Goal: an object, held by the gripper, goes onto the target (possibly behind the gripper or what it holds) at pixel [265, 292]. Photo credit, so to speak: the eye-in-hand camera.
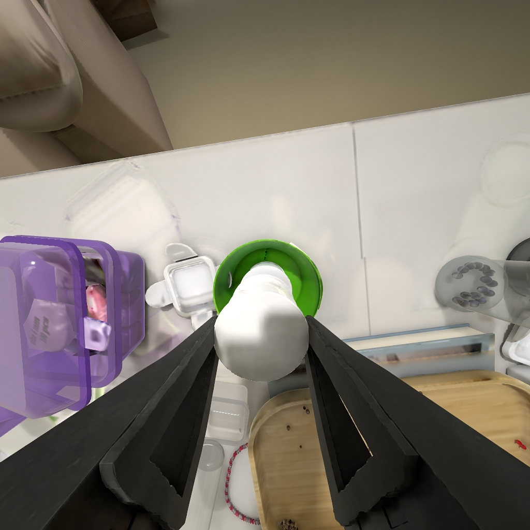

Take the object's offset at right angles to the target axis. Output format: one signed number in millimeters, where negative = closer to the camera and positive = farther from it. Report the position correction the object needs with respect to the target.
-4.2

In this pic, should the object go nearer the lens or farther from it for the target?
Nearer

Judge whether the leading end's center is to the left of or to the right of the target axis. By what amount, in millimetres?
1.6 mm left

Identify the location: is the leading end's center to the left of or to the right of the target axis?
Left

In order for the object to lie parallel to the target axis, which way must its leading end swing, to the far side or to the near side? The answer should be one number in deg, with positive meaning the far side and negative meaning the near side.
1

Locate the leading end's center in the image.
(262, 304)

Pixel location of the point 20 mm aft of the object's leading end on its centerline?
(262, 316)

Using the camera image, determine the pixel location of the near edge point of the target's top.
(267, 265)

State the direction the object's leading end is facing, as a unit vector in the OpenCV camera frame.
[0.00, -0.13, 0.99]

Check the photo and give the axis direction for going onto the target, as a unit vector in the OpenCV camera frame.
[0.02, -0.10, 0.99]

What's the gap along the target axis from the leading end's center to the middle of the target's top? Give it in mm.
Unclear at this size: about 15 to 31 mm. A closer look would settle it.

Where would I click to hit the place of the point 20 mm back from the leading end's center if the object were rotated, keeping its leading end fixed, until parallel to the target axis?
(261, 315)

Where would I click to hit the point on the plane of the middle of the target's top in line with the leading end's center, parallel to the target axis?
(263, 296)
